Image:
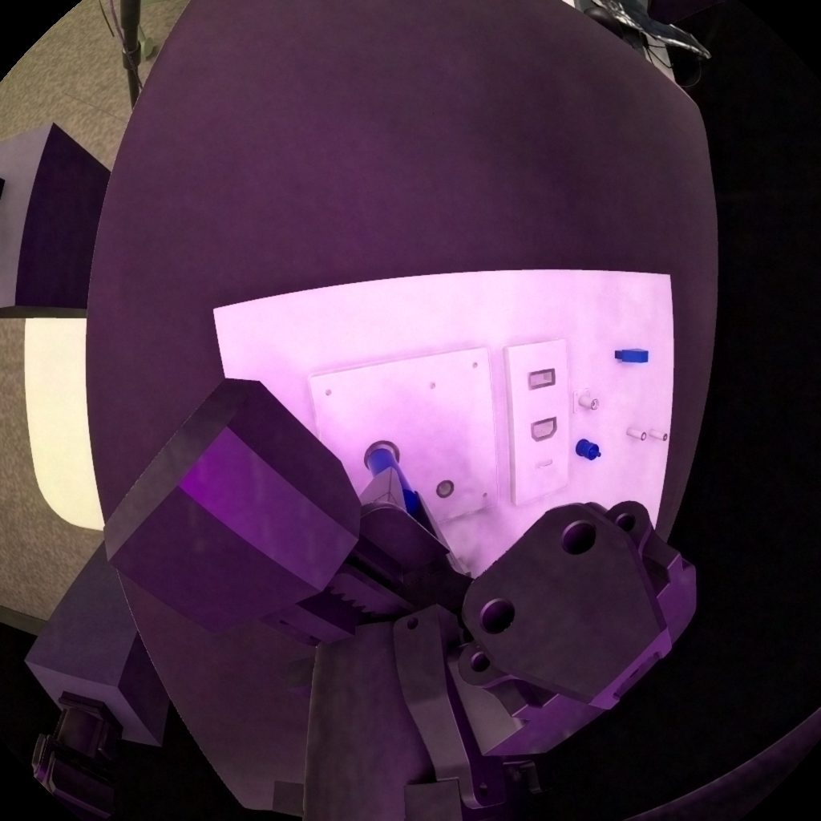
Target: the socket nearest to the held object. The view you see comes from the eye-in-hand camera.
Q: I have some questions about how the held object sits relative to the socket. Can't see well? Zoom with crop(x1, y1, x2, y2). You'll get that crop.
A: crop(330, 390, 430, 490)
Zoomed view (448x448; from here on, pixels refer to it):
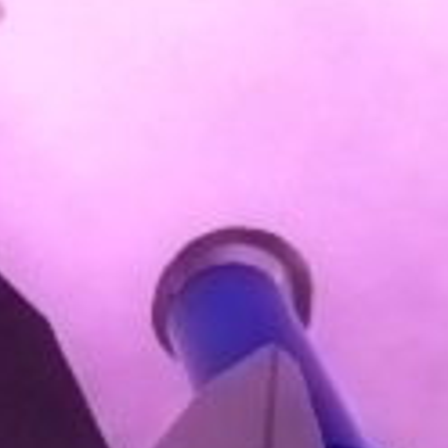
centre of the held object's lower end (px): [227, 317]
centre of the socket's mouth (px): [233, 305]
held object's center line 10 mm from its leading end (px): [243, 350]
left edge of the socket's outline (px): [169, 311]
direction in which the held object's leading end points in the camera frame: [-0.27, -0.29, 0.92]
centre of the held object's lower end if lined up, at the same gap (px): [241, 317]
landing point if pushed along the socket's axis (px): [219, 305]
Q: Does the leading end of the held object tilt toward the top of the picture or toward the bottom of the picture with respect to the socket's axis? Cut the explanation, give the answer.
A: up
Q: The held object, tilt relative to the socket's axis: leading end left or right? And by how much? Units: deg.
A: right, 2°
